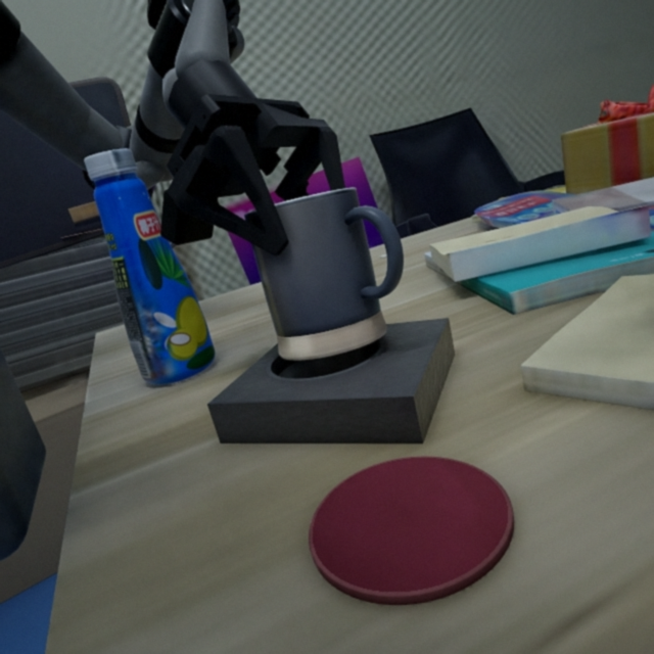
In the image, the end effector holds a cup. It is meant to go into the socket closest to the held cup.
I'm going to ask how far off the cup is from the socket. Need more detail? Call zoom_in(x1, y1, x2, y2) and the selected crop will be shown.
zoom_in(210, 160, 500, 450)
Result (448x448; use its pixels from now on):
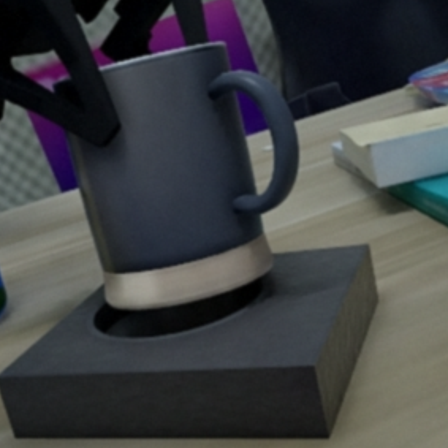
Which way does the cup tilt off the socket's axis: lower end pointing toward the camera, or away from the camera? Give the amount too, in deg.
toward, 6°
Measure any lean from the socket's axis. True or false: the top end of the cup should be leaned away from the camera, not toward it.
False
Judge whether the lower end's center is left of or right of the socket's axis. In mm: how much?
right, 8.0 mm
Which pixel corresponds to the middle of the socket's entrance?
[177, 299]
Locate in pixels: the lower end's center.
[190, 283]
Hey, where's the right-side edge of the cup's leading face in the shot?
[272, 262]
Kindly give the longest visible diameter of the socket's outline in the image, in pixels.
175 px
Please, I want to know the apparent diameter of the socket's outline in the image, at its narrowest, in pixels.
58 px
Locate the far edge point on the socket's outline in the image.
[172, 273]
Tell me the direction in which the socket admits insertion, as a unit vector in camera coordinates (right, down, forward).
[0.23, 0.93, 0.29]
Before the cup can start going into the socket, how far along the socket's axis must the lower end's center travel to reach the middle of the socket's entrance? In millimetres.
6.6 mm
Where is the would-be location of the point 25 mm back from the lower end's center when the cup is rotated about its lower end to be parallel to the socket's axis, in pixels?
[178, 234]
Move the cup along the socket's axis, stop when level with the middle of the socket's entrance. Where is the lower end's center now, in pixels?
[193, 295]
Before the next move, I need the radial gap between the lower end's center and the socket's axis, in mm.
8.0 mm
